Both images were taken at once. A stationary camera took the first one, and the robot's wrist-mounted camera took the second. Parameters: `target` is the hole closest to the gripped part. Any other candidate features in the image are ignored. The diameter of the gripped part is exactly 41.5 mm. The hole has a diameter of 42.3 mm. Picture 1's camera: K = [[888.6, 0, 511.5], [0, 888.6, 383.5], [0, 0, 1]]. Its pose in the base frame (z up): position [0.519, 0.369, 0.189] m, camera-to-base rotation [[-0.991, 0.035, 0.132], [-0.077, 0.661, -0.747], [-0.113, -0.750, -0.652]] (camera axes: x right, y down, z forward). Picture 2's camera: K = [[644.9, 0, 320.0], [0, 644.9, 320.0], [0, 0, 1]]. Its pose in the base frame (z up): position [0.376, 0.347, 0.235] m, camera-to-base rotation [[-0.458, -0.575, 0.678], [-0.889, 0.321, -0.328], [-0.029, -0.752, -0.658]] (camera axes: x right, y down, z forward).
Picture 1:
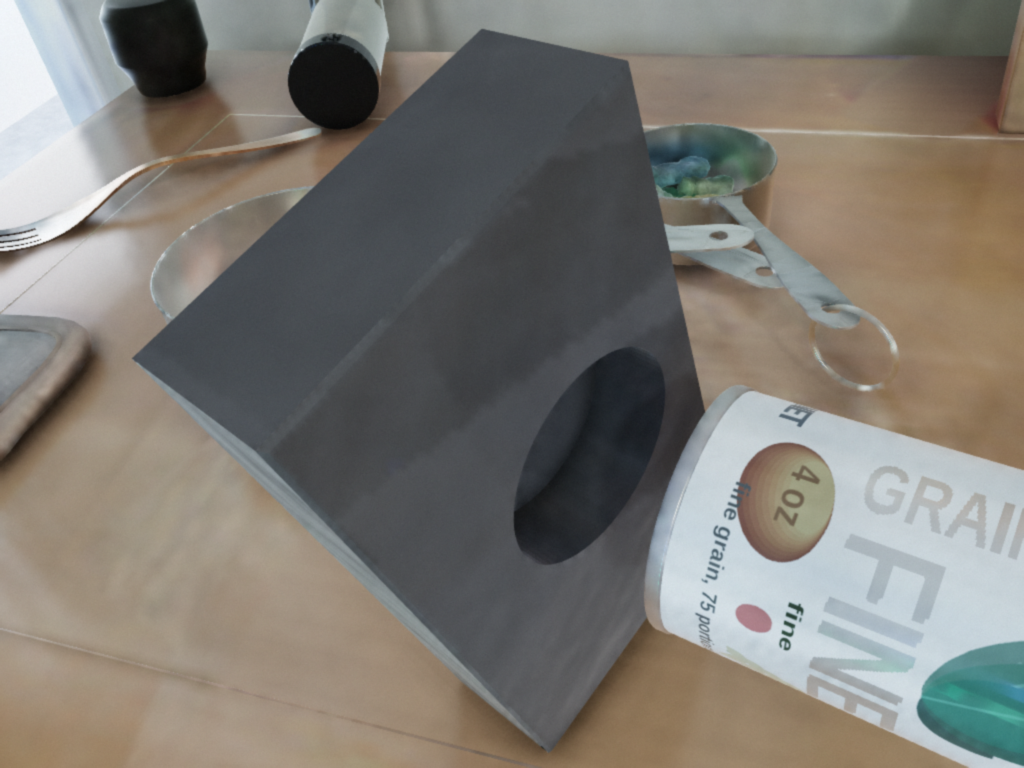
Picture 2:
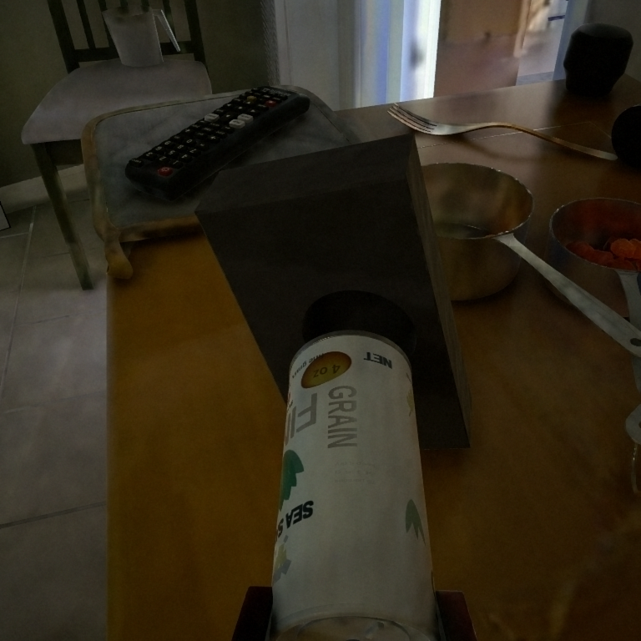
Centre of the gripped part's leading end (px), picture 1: (700, 506)
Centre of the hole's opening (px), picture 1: (595, 458)
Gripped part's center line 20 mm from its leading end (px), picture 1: (824, 552)
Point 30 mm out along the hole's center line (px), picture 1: (744, 540)
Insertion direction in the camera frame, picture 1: [-0.73, -0.38, 0.57]
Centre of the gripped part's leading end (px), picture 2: (350, 374)
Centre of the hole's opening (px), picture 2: (358, 335)
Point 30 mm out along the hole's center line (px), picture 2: (344, 396)
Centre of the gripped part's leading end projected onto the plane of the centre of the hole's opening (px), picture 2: (359, 332)
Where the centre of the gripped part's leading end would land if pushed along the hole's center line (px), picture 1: (596, 449)
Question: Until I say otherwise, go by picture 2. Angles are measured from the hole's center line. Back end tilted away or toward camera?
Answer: toward
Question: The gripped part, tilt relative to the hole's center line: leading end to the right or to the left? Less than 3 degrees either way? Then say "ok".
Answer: Left
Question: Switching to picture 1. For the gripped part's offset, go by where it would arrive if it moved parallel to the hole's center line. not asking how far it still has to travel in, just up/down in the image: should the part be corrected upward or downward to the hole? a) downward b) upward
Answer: a
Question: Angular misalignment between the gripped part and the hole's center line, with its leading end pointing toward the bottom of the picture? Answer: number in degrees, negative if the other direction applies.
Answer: +8.1
